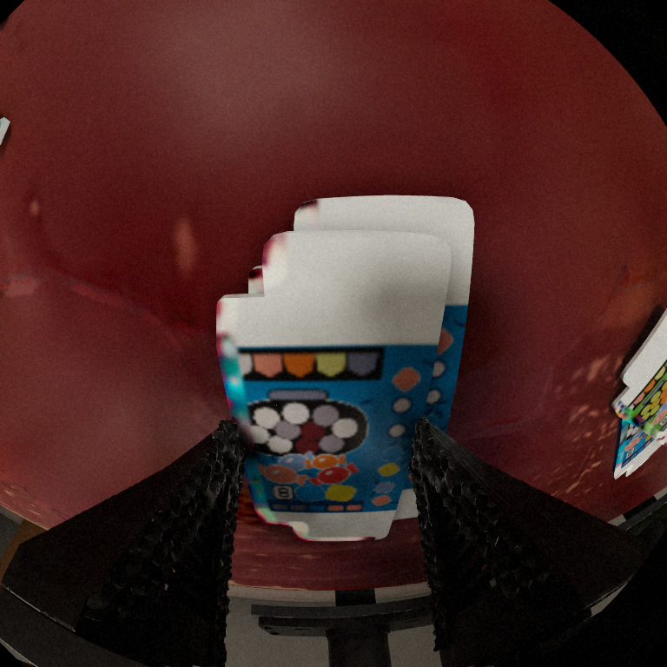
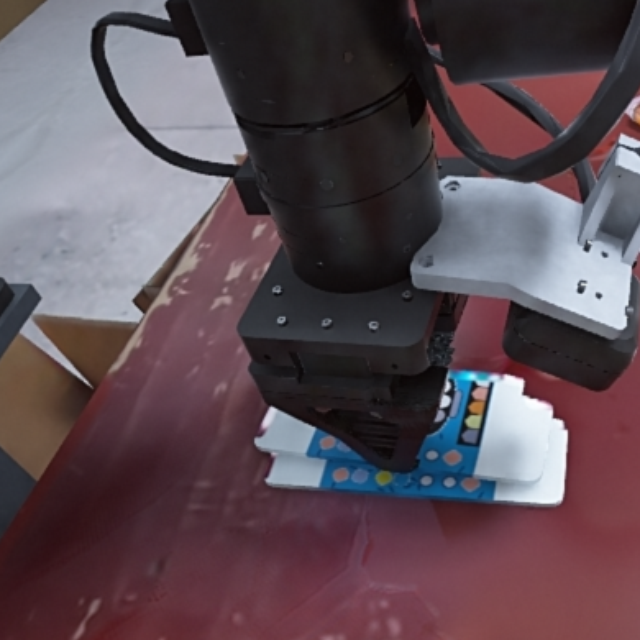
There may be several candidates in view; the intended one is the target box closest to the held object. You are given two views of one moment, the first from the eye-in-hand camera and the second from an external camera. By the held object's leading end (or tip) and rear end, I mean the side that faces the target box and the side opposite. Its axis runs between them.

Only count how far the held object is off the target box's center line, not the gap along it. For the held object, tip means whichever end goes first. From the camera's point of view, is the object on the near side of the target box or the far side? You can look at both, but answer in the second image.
The far side.

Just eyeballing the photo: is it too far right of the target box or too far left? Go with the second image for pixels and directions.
It's too far left.

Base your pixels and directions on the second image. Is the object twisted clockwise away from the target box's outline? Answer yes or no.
Yes

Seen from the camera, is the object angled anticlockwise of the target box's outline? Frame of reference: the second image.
No
